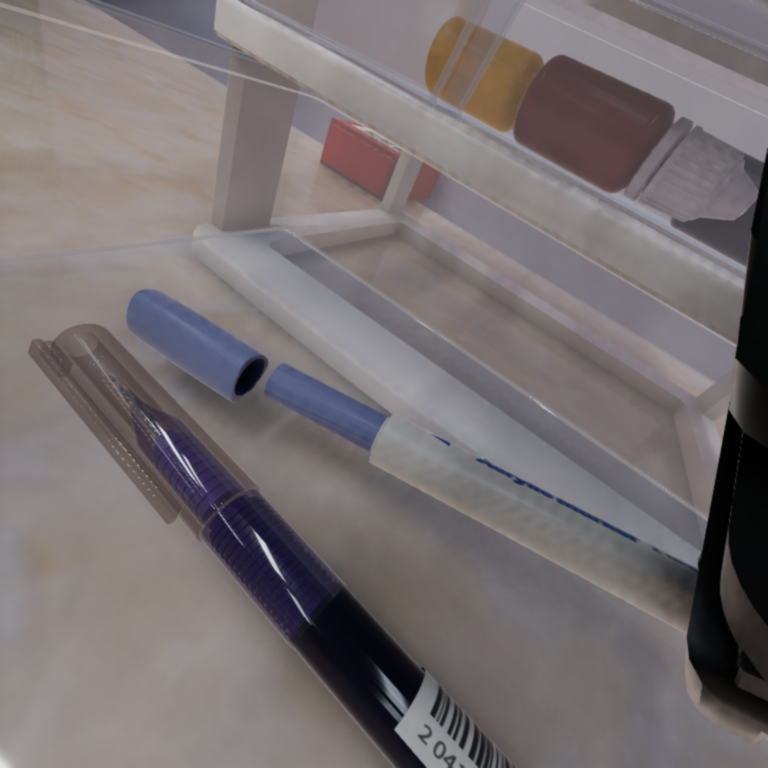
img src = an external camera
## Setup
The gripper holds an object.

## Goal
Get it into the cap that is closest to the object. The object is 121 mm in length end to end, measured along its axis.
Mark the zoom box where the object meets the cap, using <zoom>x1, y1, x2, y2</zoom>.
<zoom>170, 260, 410, 500</zoom>
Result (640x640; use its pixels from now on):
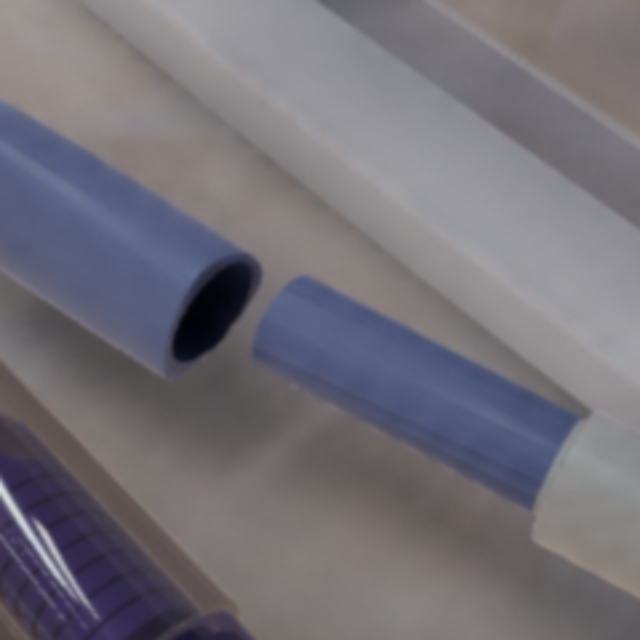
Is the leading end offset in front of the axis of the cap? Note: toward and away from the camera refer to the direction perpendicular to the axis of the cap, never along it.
No
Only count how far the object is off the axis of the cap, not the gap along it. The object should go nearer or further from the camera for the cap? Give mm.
Nearer, 3.5 mm.
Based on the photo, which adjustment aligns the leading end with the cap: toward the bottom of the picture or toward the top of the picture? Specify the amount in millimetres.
Down, 2.6 mm
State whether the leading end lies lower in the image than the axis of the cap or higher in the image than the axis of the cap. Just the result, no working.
Higher
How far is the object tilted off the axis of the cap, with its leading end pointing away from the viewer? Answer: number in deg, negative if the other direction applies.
4
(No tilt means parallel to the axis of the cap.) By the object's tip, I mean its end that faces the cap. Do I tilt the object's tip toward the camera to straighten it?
Yes.
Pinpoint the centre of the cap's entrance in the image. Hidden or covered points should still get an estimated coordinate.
[213, 312]
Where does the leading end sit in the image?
[284, 321]
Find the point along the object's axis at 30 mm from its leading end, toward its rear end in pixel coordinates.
[586, 480]
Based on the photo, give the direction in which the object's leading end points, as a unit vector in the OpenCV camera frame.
[-0.88, -0.44, 0.15]
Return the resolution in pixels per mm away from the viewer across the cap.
4.6
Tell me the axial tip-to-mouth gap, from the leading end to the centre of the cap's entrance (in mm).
4.4 mm
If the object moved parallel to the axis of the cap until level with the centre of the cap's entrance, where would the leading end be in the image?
[243, 295]
